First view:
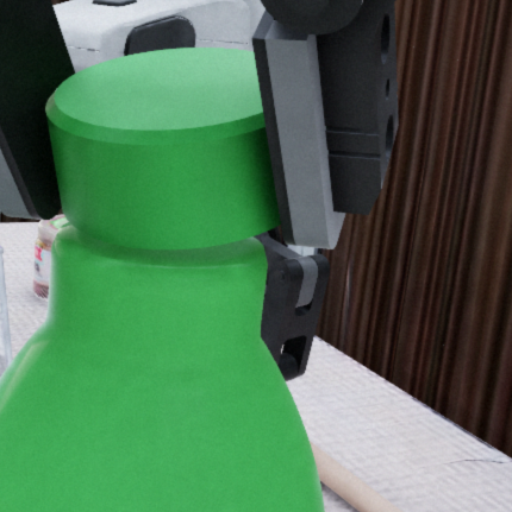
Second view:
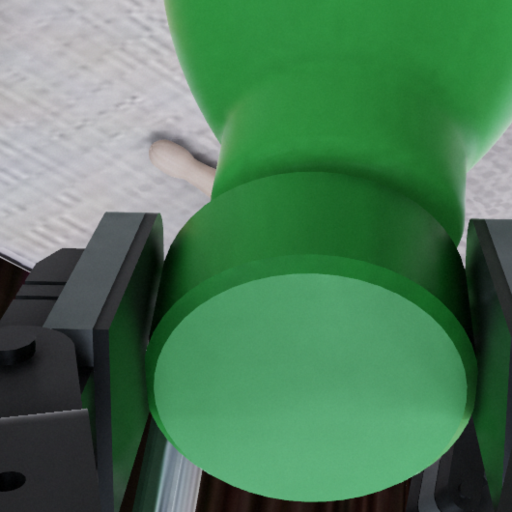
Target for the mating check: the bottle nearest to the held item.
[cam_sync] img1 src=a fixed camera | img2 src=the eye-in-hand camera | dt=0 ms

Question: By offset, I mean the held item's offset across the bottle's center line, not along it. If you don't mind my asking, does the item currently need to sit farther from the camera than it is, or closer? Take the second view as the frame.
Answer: closer

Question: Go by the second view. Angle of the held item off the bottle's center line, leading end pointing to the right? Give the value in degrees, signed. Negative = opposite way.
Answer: -3

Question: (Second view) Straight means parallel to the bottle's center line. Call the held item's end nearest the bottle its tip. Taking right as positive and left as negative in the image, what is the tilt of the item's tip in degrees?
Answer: -3°

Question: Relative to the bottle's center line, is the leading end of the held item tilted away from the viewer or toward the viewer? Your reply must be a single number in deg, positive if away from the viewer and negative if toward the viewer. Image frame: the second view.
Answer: 16
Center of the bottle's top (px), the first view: (162, 238)
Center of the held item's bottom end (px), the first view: (188, 188)
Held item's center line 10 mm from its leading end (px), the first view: (182, 130)
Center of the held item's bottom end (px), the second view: (313, 297)
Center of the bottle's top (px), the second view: (335, 231)
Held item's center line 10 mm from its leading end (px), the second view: (312, 351)
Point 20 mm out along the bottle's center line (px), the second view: (319, 364)
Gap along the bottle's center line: 7.8 mm
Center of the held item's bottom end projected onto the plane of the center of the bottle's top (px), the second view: (320, 248)
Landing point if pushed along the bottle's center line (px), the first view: (183, 235)

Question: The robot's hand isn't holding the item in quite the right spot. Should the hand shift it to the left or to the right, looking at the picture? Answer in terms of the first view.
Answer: It should shift it to the left.

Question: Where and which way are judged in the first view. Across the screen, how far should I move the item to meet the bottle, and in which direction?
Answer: 3.3 mm to the left
